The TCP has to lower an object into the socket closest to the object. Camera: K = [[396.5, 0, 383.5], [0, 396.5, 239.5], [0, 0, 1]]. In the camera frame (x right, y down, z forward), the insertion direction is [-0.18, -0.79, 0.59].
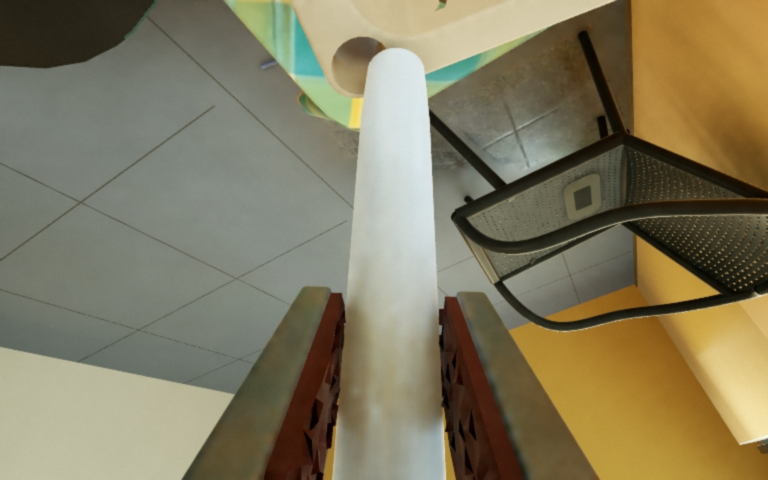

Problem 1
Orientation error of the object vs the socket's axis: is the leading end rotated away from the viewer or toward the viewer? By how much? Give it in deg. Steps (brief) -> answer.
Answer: If it were straight, the object would be seen about 33° from end-on
It's seen about 39° from end-on
Its rear end leans 39 - 33 = 6° away from the viewer, so its leading end points toward the viewer
Answer: 6° toward

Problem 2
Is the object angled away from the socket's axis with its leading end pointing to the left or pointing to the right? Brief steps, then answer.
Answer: Leading end at (395, 72)
50 mm back along its center line: (393, 235)
If it were straight, that would be at (446, 211)
The difference has a component of 58.3 px to the left
At about 4.99 px/mm, that's 58.3 / 4.99 = 11.7 mm
Its rear end leans asin(11.7 / 50) = 14° that way, so its leading end points to the right
Answer: Right

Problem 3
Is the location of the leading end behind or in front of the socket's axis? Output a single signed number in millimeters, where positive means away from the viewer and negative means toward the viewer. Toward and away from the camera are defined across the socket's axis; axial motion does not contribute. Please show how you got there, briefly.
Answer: Leading end at (395, 72), socket at (361, 66)
Gap along the axis ≈ 4.1 mm
Pushed straight in, it lands at (392, 64)
Its miss has a component of 8.4 px away from the viewer
Scale that way ≈ 3.42 px/mm
Offset = 8.4 / 3.42 = 2.5 mm
Answer: +2.5
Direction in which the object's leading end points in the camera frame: [0.03, -0.88, 0.47]
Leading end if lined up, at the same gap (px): (363, 75)
